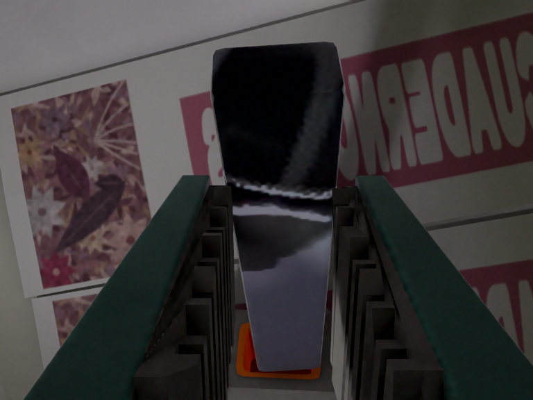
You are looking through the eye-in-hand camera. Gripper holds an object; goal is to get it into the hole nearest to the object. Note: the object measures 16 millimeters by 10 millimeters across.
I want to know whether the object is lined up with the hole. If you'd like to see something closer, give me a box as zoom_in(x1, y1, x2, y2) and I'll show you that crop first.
zoom_in(210, 220, 390, 400)
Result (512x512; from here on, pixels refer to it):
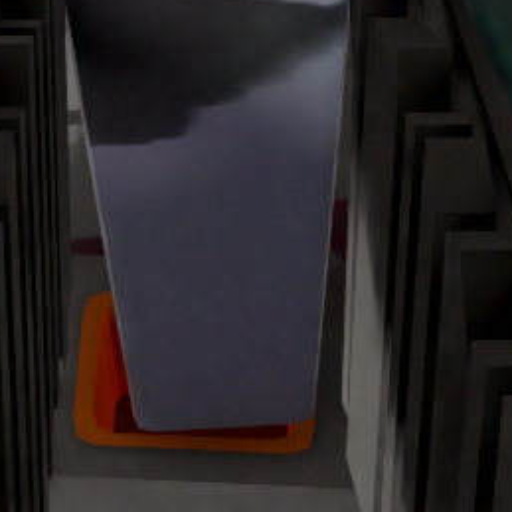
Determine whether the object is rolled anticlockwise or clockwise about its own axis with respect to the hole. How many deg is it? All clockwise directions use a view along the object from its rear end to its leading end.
Anticlockwise, 5°
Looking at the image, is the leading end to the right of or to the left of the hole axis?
Right
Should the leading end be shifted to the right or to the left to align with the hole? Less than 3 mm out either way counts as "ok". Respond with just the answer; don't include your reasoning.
ok
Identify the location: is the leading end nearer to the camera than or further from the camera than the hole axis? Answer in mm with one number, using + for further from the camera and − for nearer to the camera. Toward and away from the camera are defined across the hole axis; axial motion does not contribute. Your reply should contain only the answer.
-1.9
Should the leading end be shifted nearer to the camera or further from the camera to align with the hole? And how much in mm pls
Further, 1.9 mm
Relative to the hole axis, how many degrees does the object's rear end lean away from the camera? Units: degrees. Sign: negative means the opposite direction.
0
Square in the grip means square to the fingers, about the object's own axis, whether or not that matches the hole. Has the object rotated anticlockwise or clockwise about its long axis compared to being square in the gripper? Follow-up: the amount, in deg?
Anticlockwise, 3°
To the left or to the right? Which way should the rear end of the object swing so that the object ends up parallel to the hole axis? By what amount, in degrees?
Right, 1°
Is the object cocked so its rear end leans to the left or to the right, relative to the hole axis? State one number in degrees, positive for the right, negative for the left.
-1
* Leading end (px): [221, 376]
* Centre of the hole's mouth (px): [195, 369]
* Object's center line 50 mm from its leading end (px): [209, 81]
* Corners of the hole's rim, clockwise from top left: [102, 302], [295, 310], [295, 440], [91, 431]
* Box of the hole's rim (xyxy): [91, 302, 295, 440]
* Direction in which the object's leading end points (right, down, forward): [0.05, 0.60, 0.80]
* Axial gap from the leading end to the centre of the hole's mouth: 3.1 mm
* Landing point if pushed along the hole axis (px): [221, 389]
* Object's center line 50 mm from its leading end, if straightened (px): [218, 82]
